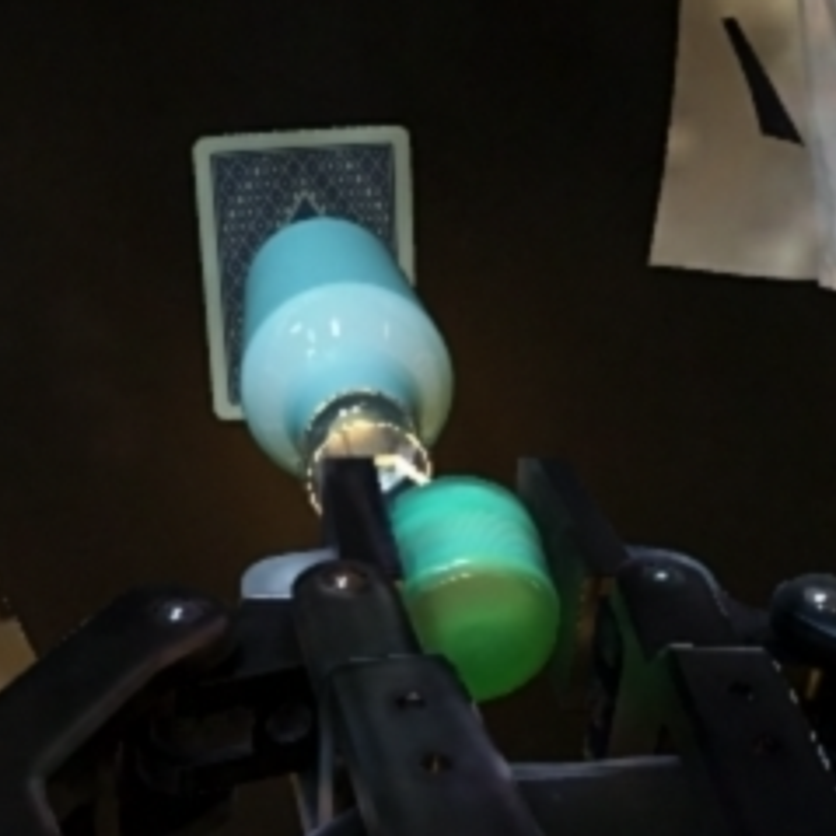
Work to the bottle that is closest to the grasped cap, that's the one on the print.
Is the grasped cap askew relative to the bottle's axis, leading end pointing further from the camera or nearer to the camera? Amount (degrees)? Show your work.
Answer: If it were straight, the grasped cap would be seen about 28° from end-on
It's seen about 35° from end-on
Its tail end leans 35 - 28 = 7° further from the camera, so its leading end points nearer to the camera
Answer: Nearer, 7 degrees
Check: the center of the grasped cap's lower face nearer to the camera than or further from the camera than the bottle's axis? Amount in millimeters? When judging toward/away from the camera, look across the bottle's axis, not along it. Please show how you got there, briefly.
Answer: Leading end at (450, 551), bottle at (377, 510)
Gap along the axis ≈ 27.3 mm
Pushed straight on, it lands at (425, 479)
Its miss has a component of 15.7 px nearer to the camera
Scale that way ≈ 5.44 px/mm
Offset = 15.7 / 5.44 = 2.9 mm
Answer: Nearer, 2.9 mm
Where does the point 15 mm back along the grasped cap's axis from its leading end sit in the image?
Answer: (467, 613)
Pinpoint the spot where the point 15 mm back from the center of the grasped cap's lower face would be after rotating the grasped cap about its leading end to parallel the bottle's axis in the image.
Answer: (467, 600)
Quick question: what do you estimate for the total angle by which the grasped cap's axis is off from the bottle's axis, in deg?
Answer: 8 degrees
